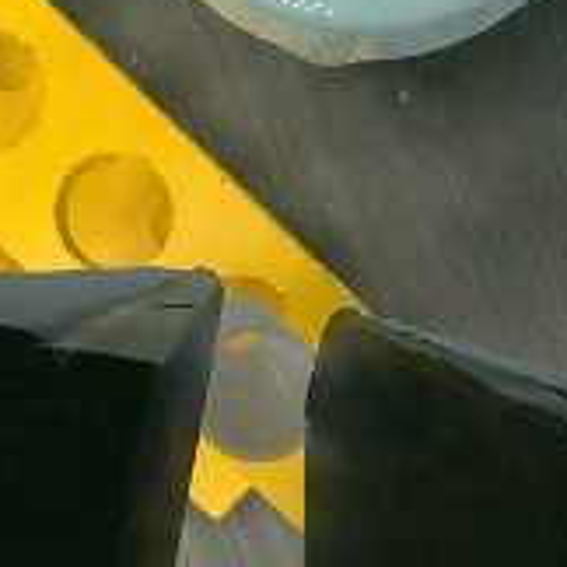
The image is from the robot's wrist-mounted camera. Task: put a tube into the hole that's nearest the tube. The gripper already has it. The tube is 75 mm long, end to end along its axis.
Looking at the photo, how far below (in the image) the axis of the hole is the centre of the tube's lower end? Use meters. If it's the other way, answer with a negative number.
-0.0019
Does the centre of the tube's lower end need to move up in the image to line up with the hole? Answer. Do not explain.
No
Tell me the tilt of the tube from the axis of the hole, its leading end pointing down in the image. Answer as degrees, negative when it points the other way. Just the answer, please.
+1
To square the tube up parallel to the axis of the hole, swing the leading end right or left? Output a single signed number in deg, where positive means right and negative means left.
+5
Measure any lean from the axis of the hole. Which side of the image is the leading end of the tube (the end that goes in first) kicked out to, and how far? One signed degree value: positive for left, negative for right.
5°
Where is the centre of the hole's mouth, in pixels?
[240, 334]
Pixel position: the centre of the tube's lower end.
[237, 325]
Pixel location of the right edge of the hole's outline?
[299, 334]
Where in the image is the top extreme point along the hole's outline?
[240, 275]
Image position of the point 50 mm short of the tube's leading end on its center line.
[247, 358]
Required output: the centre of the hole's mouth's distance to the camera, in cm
14.5 cm
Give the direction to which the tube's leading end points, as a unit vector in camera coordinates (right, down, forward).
[-0.04, -0.10, 0.99]
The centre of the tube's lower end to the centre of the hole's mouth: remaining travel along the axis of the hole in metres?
Unclear when looking along the axis: about 0.0000 to 0.0150 m. A look from the side would settle it.
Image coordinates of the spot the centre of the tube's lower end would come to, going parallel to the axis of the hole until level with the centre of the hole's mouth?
[239, 324]
